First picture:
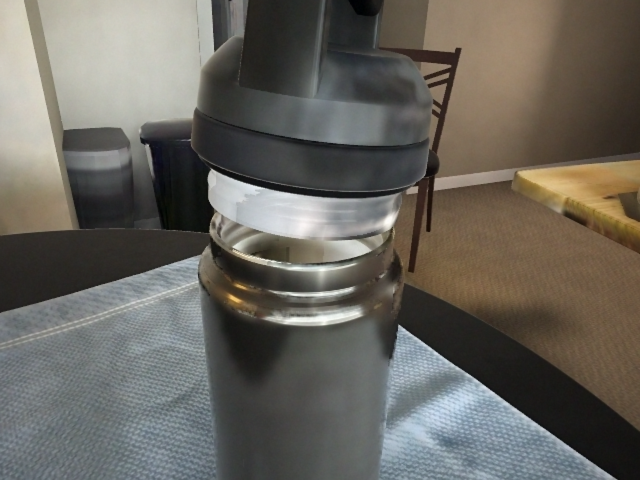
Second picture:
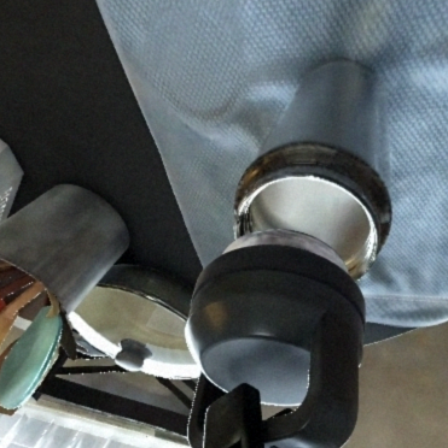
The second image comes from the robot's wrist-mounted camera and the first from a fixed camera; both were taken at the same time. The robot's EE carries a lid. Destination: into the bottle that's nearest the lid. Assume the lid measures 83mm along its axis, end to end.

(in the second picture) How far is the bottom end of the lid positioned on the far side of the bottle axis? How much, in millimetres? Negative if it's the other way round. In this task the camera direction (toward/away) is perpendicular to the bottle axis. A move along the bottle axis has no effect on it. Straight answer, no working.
+15.9
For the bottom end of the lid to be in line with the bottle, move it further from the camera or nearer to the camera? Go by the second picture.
Nearer
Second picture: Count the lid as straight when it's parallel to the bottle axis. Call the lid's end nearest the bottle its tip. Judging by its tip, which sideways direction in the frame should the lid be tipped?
Right
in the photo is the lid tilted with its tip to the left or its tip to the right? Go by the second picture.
left
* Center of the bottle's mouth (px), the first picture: [302, 220]
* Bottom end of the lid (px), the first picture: [304, 201]
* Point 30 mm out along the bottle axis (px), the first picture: [304, 147]
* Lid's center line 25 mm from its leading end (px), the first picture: [312, 132]
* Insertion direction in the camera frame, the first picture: [-0.04, 0.90, 0.44]
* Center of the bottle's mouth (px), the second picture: [303, 244]
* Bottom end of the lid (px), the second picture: [282, 283]
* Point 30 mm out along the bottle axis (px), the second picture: [292, 285]
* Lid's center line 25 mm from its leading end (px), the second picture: [276, 321]
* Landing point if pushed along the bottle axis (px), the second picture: [287, 264]
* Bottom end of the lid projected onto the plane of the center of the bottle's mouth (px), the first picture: [303, 238]
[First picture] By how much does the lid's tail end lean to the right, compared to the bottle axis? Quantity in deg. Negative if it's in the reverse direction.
+5
